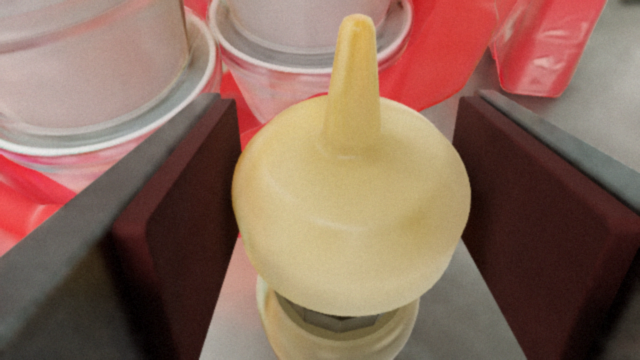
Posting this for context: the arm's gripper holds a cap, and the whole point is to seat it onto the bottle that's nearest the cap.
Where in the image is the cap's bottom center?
[347, 217]

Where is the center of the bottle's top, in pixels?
[342, 248]

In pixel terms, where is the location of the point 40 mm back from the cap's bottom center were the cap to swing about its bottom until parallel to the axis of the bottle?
[367, 50]

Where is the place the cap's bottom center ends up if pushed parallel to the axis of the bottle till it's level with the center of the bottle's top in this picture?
[341, 265]

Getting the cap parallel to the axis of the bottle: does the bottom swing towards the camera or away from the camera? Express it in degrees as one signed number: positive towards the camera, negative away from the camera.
-7

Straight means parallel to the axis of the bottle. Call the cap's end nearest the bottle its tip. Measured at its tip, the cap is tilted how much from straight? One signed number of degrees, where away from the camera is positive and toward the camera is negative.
-7°

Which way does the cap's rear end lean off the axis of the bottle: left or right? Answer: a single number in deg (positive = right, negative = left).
-2

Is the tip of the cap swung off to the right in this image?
Yes.

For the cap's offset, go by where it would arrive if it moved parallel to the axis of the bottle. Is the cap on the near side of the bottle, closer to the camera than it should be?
Yes

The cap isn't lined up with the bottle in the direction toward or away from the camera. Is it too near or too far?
Too near
